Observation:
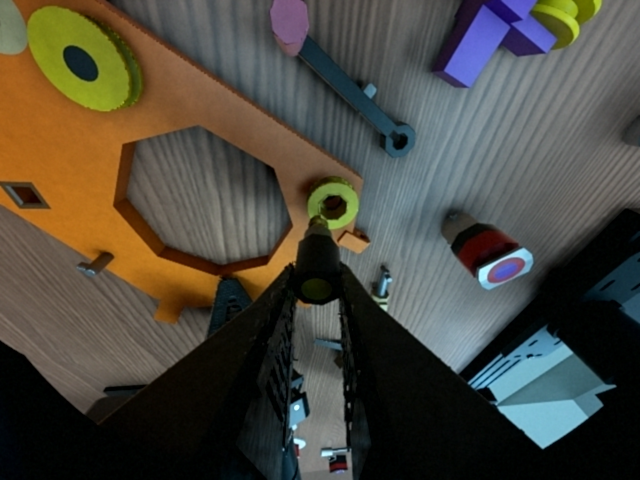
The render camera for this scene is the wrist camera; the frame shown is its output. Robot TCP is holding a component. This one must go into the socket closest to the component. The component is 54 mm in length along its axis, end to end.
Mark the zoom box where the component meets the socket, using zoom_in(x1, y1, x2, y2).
zoom_in(260, 190, 370, 300)
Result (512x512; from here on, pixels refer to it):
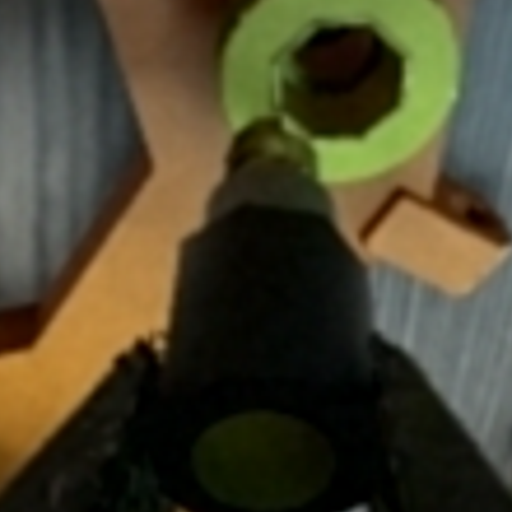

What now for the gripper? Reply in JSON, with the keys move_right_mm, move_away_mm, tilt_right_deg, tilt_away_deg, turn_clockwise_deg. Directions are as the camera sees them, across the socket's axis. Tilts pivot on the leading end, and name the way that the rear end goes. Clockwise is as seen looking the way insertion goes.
{"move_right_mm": 11.0, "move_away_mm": -0.5, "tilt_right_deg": 6, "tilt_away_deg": 2, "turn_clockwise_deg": 0}
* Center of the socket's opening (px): x=340, y=83
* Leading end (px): x=272, y=150
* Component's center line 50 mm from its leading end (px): x=265, y=433
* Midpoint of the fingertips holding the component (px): x=267, y=394
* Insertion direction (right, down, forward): [-0.09, -0.59, 0.80]
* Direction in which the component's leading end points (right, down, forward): [0.01, -0.58, 0.81]
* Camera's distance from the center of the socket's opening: 14.5 cm
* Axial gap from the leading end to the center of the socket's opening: 1.2 cm
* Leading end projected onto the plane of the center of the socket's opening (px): x=264, y=104
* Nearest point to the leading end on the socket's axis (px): x=354, y=128
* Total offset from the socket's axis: 1.1 cm
